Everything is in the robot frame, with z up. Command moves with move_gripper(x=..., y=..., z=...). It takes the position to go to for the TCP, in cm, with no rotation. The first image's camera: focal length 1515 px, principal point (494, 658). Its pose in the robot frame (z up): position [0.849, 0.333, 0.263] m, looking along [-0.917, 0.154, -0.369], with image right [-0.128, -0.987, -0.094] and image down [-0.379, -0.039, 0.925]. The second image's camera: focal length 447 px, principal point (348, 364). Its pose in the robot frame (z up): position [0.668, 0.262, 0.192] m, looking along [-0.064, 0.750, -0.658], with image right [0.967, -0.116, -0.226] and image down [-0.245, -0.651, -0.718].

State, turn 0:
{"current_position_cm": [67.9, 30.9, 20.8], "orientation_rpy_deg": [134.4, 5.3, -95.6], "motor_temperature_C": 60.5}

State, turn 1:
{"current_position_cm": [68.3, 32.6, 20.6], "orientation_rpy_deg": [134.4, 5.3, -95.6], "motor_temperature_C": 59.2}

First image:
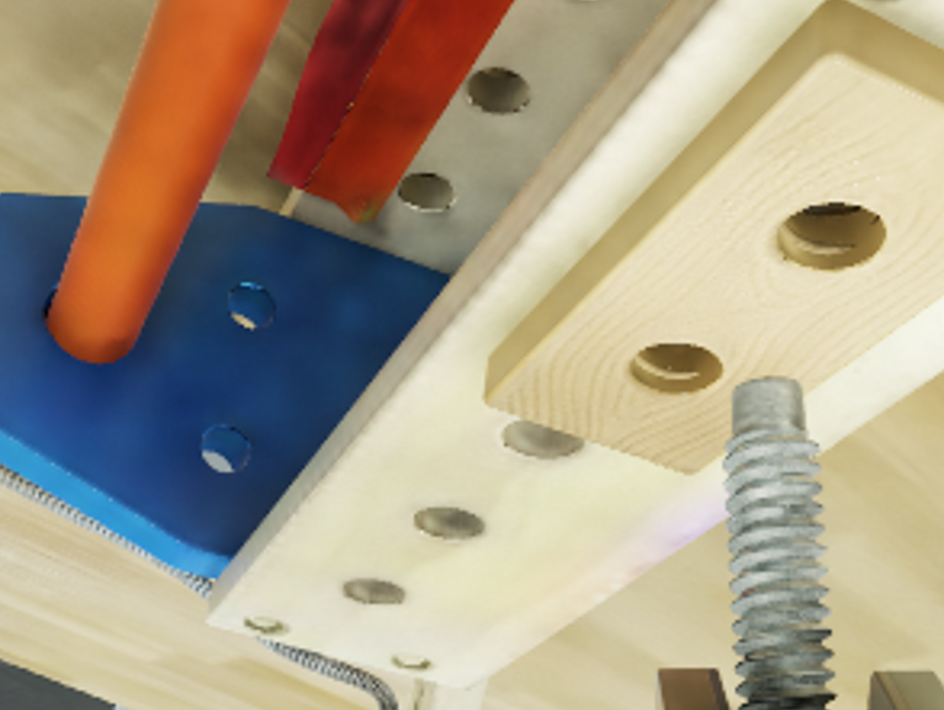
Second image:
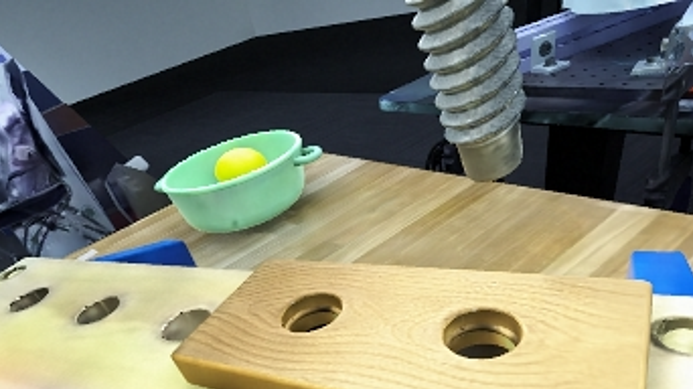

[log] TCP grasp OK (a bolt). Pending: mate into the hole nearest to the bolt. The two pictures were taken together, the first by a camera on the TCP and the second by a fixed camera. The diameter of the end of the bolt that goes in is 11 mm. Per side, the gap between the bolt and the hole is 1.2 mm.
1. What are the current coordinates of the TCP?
[68.3, 32.6, 20.6]
